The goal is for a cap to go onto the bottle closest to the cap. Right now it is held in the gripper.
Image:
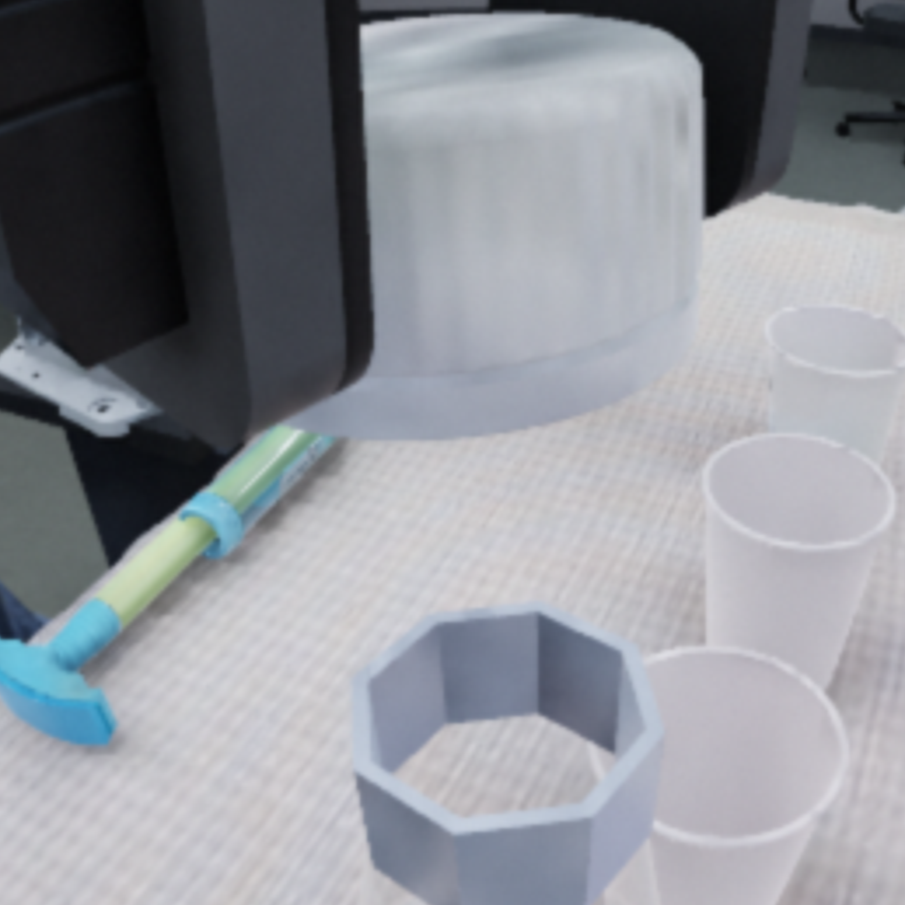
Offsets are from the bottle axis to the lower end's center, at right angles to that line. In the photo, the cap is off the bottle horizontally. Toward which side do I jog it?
The right side

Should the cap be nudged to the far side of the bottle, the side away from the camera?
No
